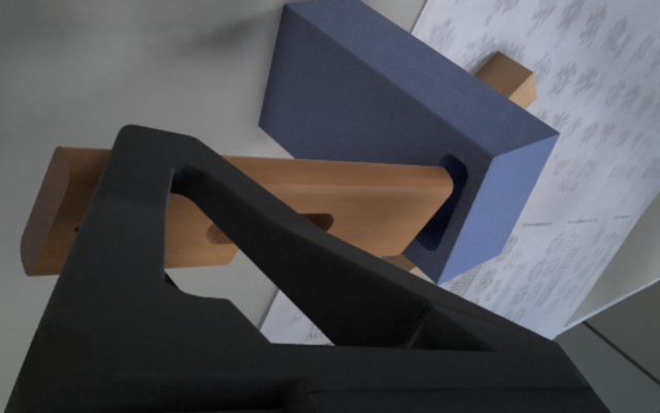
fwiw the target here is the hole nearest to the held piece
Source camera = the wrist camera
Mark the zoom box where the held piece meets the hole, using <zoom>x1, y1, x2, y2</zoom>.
<zoom>120, 13, 520, 413</zoom>
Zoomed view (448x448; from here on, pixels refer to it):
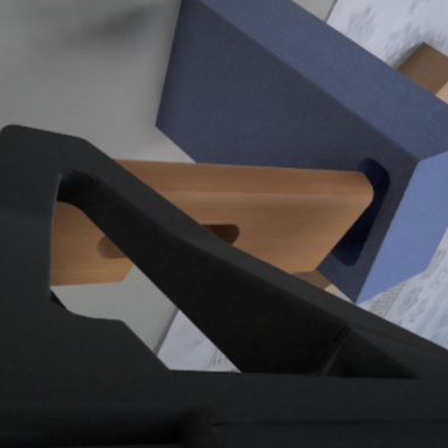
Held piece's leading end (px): [332, 223]
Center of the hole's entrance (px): [357, 213]
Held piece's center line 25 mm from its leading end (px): [247, 223]
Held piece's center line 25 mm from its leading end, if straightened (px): [251, 255]
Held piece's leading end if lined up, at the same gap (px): [332, 224]
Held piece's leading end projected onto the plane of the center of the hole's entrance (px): [358, 212]
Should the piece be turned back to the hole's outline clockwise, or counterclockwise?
counterclockwise
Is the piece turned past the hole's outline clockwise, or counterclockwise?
clockwise
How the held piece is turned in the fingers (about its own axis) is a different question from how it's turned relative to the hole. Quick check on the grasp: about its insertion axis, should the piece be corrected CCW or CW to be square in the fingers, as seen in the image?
CCW
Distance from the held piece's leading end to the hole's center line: 0.3 mm
